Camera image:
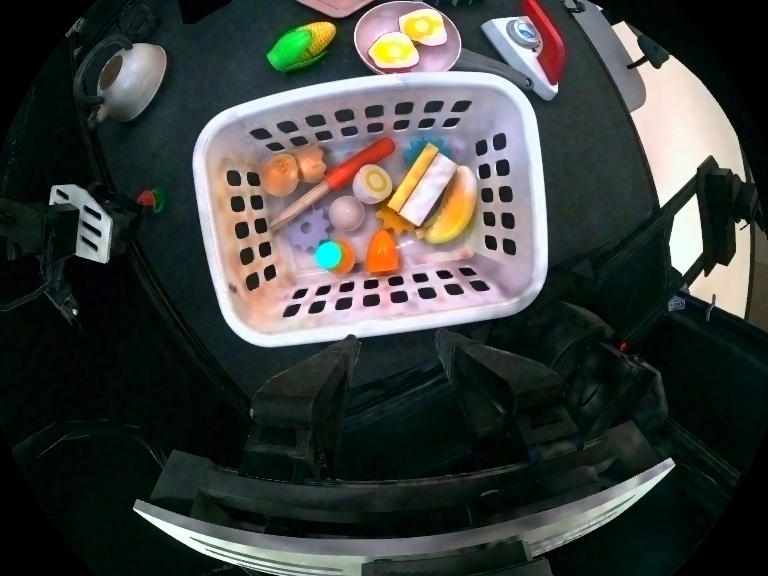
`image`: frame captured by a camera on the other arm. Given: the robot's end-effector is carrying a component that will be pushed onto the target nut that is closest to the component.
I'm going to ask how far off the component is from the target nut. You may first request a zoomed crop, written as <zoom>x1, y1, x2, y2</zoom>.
<zoom>80, 150, 180, 250</zoom>
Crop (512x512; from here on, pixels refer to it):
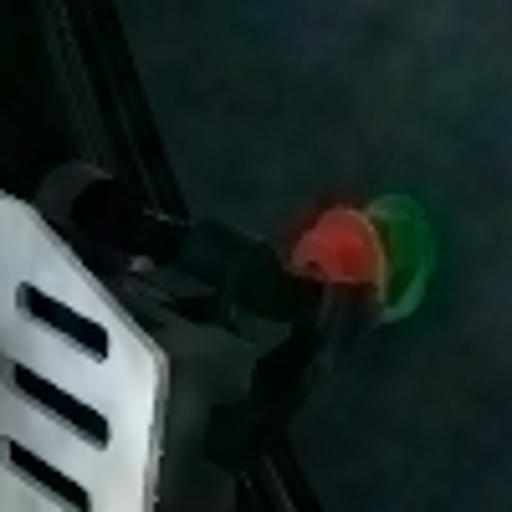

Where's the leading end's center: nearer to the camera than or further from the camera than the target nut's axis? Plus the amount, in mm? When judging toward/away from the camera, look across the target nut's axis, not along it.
Nearer, 1 mm

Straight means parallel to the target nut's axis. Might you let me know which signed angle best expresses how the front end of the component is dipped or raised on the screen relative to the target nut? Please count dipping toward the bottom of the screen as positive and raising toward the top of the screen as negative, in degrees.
-12°

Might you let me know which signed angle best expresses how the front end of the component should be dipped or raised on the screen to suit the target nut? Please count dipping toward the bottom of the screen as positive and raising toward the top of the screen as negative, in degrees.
+12°

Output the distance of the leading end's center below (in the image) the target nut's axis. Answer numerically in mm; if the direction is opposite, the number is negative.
3

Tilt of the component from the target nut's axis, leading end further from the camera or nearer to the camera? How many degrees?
Nearer, 5°
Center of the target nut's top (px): [361, 260]
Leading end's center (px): [349, 272]
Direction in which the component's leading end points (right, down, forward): [0.08, -0.46, 0.88]
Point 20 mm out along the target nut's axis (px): [310, 263]
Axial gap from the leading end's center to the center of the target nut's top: 6 mm
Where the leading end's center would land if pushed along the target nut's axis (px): [364, 271]
